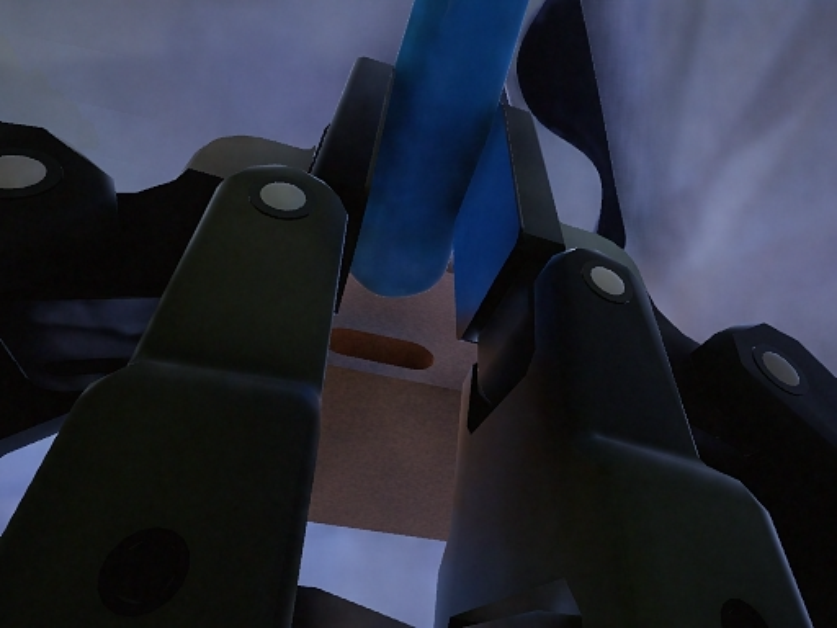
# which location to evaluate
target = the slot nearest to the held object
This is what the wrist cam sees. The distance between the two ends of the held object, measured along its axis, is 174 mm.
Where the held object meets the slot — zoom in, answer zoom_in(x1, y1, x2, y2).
zoom_in(110, 0, 590, 480)
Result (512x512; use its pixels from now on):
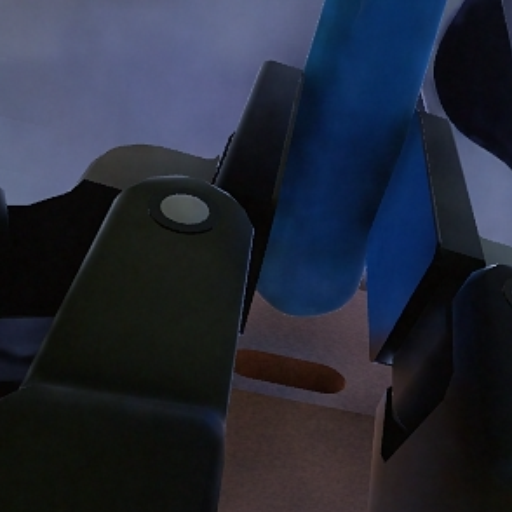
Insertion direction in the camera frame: [-0.26, 0.84, 0.48]

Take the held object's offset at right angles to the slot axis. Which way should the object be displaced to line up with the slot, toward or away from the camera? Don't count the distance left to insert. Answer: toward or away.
toward

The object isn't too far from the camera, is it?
Yes, it is.
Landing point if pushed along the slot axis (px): (285, 333)
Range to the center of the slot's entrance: 9.6 cm

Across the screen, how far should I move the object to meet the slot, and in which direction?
2.3 mm to the right
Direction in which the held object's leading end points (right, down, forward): [-0.27, 0.67, 0.69]

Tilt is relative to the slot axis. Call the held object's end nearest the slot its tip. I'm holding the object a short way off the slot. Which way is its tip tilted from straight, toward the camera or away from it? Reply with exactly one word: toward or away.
away

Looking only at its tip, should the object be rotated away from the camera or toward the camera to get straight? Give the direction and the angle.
Toward the camera, 15.2°
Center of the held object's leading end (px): (290, 312)
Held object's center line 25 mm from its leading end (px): (319, 217)
